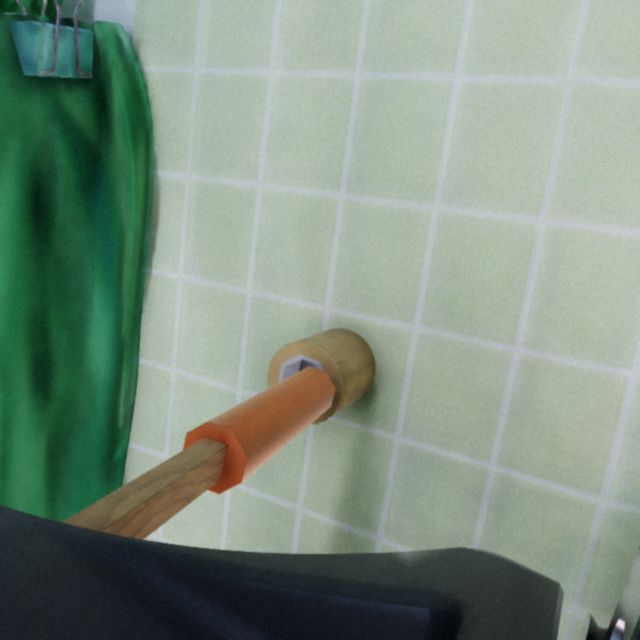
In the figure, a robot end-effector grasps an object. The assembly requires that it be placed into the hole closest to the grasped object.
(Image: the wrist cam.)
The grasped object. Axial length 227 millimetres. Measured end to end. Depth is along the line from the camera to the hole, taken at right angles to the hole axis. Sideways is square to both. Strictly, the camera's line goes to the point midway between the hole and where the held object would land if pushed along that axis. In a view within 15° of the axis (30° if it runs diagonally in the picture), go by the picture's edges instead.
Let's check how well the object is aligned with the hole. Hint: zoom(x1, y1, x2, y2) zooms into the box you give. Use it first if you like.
zoom(150, 230, 420, 500)
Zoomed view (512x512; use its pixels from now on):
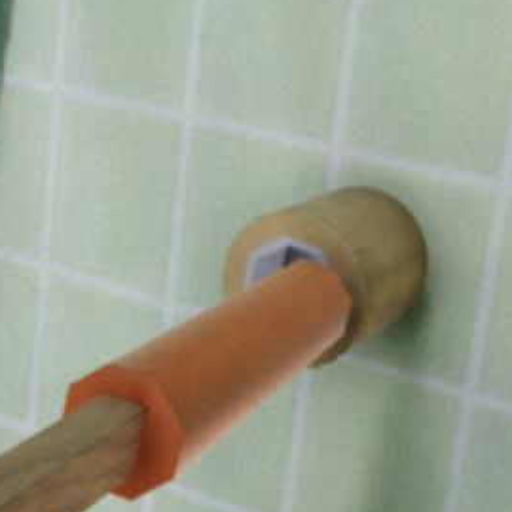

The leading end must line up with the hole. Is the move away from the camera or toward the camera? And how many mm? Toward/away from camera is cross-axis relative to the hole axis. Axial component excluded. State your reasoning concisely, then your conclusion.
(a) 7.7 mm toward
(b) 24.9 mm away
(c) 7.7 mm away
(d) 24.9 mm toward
Leading end at (308, 304), hole at (290, 291)
Gap along the axis ≈ 9.4 mm
Pushed straight in, it lands at (329, 292)
Its miss has a component of 34.3 px toward the camera
Scale that way ≈ 4.44 px/mm
Offset = 34.3 / 4.44 = 7.7 mm
=> c

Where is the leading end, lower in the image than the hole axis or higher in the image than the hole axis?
Lower

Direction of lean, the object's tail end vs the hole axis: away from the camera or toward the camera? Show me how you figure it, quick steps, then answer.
If it were straight, the object would be seen about 31° from end-on
It's seen about 22° from end-on
Its tail end leans 31 - 22 = 9° toward the camera, so its leading end points away from the camera
=> Toward
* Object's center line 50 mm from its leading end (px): (199, 378)
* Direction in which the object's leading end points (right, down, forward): [0.30, -0.09, 0.95]
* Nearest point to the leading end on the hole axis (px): (267, 302)
